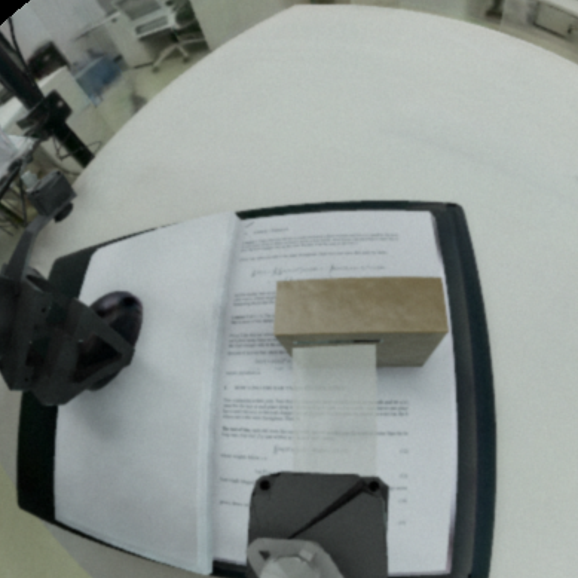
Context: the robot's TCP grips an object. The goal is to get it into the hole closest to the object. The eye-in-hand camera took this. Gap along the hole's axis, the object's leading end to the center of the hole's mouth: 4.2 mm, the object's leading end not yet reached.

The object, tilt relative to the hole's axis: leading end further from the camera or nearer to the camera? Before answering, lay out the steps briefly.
If it were straight, the object would be seen about 73° from end-on
It's seen about 81° from end-on
Its rear end leans 81 - 73 = 8° further from the camera, so its leading end points nearer to the camera
Answer: nearer
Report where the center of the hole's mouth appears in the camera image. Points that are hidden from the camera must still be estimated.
(337, 341)
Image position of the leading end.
(333, 346)
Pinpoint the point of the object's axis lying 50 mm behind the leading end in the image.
(334, 444)
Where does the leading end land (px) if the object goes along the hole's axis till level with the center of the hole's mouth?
(333, 338)
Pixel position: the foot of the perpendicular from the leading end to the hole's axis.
(337, 349)
